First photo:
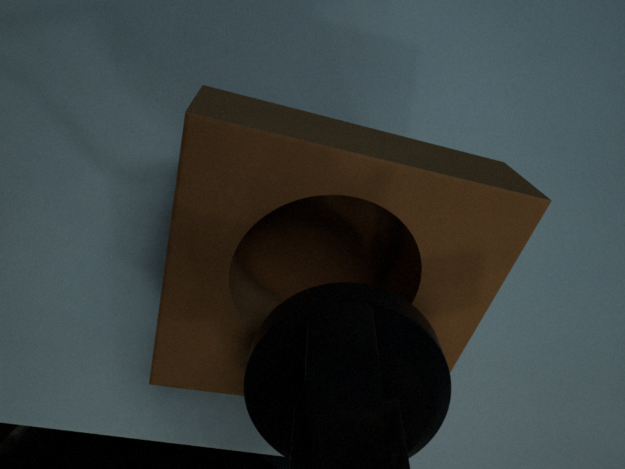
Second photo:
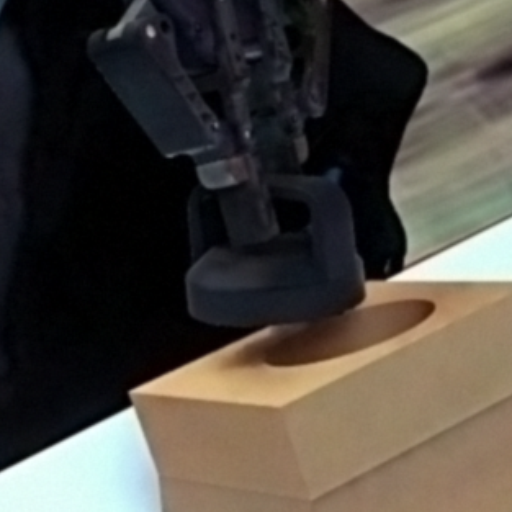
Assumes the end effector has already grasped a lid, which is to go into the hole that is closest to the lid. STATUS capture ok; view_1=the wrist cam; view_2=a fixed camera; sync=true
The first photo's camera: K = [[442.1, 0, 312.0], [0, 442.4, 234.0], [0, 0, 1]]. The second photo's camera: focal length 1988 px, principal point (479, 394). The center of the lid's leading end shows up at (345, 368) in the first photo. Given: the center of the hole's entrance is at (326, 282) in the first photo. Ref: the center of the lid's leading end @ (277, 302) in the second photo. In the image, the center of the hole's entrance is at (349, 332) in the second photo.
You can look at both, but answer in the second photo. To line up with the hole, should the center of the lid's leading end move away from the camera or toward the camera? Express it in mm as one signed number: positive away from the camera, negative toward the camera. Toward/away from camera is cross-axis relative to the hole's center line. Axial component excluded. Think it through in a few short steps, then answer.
The second photo: leading end at (277, 302), hole at (349, 332)
The first photo: leading end at (345, 368), hole at (326, 282)
Let g be the gap along the axis, d the offset away from the second photo's camera, and s the offset to the right in the second photo
s ≈ -24.8 mm
In the second photo it looks 21.2 mm out along the axis: 0.97 g + 0.22 d = 21.2
In the first photo it looks 1.5 mm across the axis (right is positive): -0.81 d - 0.58 s = 1.5
Solving: g = 18.2 mm, d = 15.9 mm
Answer: -15.9
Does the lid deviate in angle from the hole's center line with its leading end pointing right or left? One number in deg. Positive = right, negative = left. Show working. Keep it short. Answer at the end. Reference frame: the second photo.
Leading end at (277, 302)
50 mm back along its center line: (266, 187)
If it were straight, that would be at (240, 191)
The difference has a component of 25.7 px right
At about 2.39 px/mm, that's 25.7 / 2.39 = 10.8 mm
Its tail end leans asin(10.8 / 50) = 12° that way, so its leading end points left
Answer: -12
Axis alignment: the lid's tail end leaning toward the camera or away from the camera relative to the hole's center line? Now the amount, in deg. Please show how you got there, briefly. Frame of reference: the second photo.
If it were straight, the lid would be seen about 79° from end-on
It's seen about 76° from end-on
Its tail end leans 79 - 76 = 3° toward the camera, so its leading end points away from the camera
Answer: toward, 3 degrees
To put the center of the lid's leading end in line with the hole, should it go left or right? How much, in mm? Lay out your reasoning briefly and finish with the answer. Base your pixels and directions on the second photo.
Leading end at (277, 302), hole at (349, 332)
Gap along the axis ≈ 18.2 mm
Pushed straight in, it lands at (291, 342)
Its miss has a component of 58.4 px left
Scale that way ≈ 2.36 px/mm
Offset = 58.4 / 2.36 = 24.7 mm
Answer: right, 24.7 mm
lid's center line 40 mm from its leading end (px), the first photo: (348, 448)
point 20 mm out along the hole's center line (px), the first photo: (332, 315)
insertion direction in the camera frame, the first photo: [-0.08, -0.50, 0.86]
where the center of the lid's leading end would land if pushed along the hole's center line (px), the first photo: (339, 336)
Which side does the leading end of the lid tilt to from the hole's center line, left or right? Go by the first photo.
right
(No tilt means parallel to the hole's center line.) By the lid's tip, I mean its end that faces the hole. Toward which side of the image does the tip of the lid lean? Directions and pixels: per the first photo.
Right
